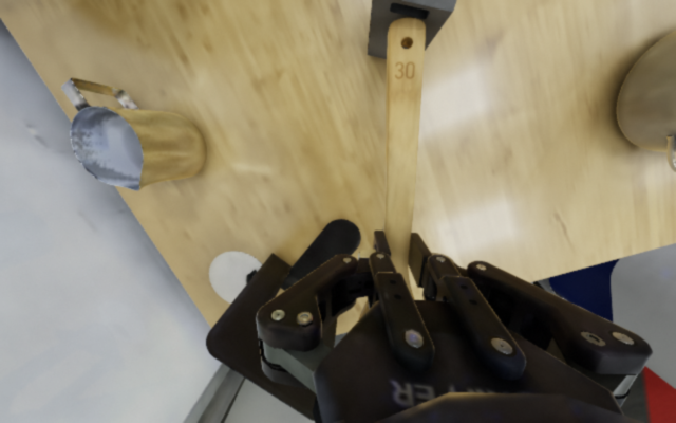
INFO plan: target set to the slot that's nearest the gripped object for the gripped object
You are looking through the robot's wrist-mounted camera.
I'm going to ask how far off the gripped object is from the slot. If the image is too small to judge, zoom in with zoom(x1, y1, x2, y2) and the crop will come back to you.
zoom(310, 0, 490, 180)
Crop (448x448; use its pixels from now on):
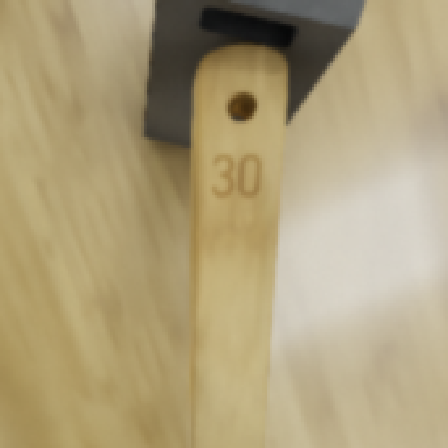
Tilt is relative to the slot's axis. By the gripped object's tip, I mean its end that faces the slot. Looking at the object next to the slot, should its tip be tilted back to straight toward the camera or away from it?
Its tip should be tilted back toward the camera.
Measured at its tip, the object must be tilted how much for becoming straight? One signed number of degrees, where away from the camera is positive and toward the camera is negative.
-12°
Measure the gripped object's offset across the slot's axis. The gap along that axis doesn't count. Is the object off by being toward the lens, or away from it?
Away from the lens, 7.5 mm.
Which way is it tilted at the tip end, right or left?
left
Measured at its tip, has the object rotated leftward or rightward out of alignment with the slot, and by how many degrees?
Leftward, 13°
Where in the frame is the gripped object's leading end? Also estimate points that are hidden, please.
(240, 53)
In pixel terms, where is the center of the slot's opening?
(247, 27)
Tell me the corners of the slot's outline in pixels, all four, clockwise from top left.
(203, 4), (300, 27), (288, 49), (197, 28)
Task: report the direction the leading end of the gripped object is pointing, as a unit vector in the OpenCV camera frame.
[0.03, -1.00, -0.08]
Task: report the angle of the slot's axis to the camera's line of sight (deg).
65°
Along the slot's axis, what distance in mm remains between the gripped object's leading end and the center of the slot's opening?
2.3 mm
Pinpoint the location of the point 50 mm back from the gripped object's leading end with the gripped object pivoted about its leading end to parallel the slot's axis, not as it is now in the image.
(189, 248)
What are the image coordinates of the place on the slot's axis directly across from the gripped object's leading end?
(244, 38)
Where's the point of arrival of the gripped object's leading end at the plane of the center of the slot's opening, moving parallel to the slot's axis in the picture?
(243, 43)
